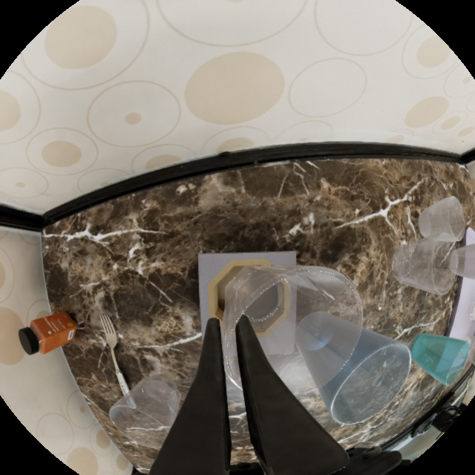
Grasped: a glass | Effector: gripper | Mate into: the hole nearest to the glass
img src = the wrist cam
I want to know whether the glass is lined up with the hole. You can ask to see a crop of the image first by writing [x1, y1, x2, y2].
[170, 220, 310, 360]
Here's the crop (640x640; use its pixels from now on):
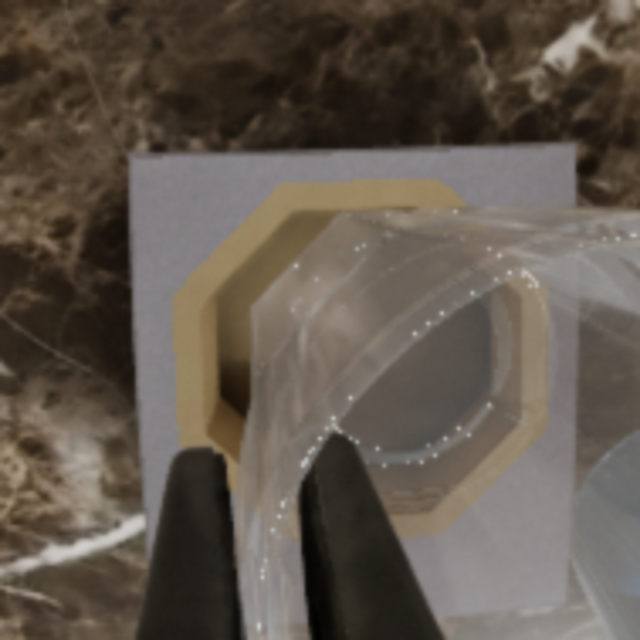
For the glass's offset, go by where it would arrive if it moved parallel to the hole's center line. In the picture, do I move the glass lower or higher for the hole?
Move it lower in the picture.
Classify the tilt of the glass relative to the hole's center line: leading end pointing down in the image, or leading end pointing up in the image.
up
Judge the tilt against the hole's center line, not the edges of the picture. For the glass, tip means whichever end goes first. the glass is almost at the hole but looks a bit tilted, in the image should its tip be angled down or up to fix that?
its tip should be angled down.
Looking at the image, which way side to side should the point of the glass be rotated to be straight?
Right
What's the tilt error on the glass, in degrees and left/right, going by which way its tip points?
9° left
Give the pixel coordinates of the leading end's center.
(403, 358)
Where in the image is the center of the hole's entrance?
(364, 368)
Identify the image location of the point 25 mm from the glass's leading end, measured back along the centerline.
(440, 397)
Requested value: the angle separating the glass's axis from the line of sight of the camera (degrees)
23
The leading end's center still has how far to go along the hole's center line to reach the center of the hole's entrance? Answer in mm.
Hard to tell when looking along the axis: about 0 to 10 mm. A look from the side would help.
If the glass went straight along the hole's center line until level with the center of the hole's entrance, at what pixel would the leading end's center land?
(399, 351)
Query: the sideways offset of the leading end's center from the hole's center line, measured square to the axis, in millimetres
8.3
